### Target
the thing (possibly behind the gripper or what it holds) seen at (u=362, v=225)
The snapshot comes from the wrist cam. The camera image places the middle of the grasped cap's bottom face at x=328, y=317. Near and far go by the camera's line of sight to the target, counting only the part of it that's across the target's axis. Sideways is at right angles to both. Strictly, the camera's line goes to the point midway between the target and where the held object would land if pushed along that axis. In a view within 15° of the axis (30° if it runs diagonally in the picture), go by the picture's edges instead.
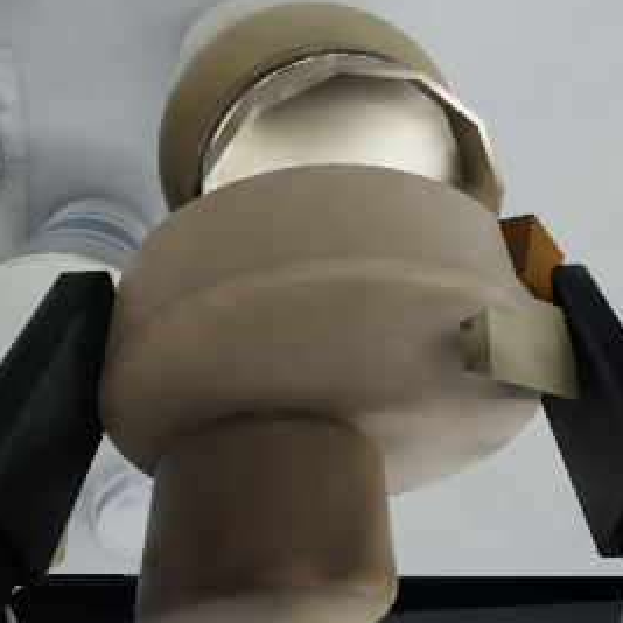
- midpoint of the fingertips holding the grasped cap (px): x=330, y=277
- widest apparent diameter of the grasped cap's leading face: 402 px
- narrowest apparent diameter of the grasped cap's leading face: 257 px
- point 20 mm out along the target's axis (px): x=392, y=267
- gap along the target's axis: 14 mm
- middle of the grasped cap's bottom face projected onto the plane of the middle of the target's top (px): x=314, y=283
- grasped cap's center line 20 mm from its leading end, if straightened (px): x=355, y=383
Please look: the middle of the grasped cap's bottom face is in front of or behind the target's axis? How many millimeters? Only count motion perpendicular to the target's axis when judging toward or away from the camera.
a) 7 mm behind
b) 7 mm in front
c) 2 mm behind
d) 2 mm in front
a
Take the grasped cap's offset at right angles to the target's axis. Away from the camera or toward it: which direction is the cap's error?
Away from the camera.
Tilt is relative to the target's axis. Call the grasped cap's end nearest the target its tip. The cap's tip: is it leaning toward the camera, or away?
toward
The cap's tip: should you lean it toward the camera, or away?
away
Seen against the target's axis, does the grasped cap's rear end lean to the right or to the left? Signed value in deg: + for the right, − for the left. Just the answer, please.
-16
